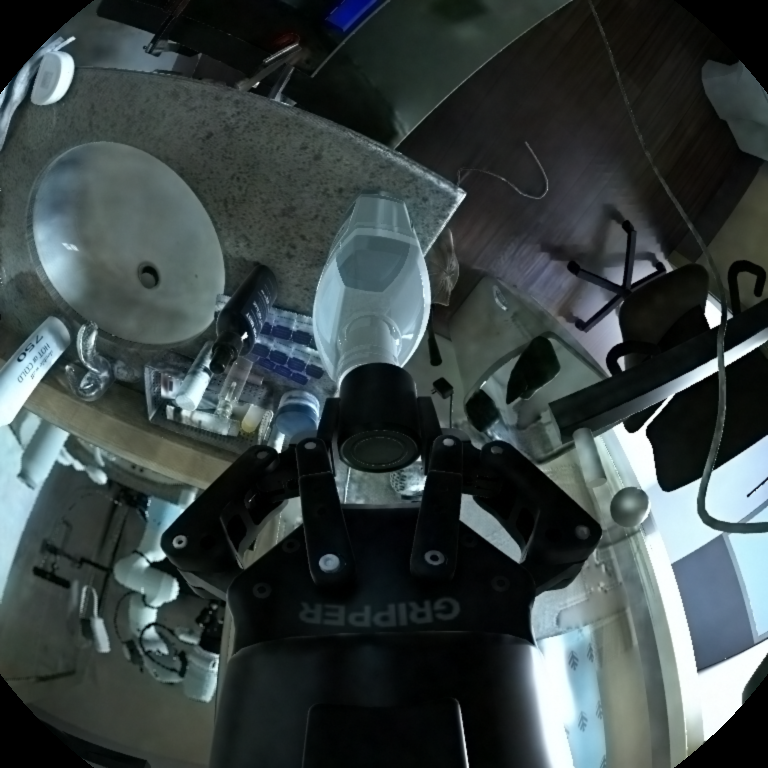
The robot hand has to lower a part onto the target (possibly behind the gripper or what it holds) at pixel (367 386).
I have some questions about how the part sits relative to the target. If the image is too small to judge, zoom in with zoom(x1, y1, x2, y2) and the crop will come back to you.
zoom(310, 340, 470, 500)
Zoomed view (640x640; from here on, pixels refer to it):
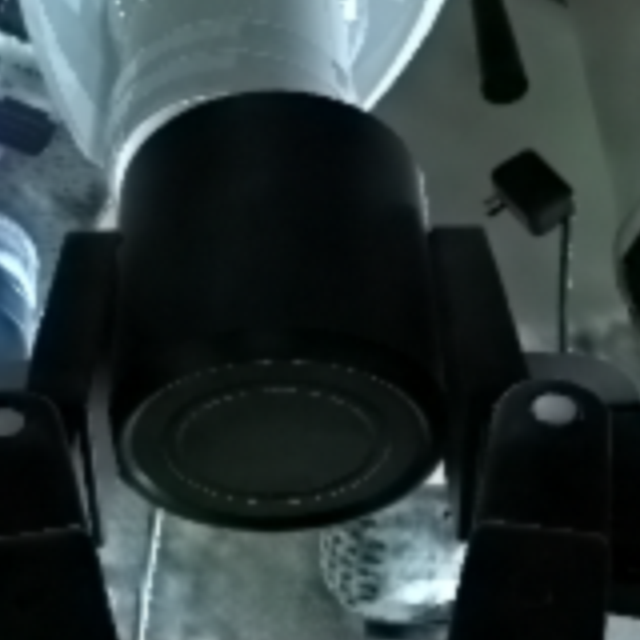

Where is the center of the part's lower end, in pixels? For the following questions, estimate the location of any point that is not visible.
(271, 201)

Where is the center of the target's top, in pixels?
(231, 185)

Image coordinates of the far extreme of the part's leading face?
(270, 298)

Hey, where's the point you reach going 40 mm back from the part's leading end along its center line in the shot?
(276, 447)

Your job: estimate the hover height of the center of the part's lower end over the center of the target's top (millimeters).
2 mm

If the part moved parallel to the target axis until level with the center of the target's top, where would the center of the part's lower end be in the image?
(271, 192)

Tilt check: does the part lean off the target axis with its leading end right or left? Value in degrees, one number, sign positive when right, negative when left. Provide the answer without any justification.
-0.2

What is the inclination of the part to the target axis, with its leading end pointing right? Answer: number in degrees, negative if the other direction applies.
-0.2

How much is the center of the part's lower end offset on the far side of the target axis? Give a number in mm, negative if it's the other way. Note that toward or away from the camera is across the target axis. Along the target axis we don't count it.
1
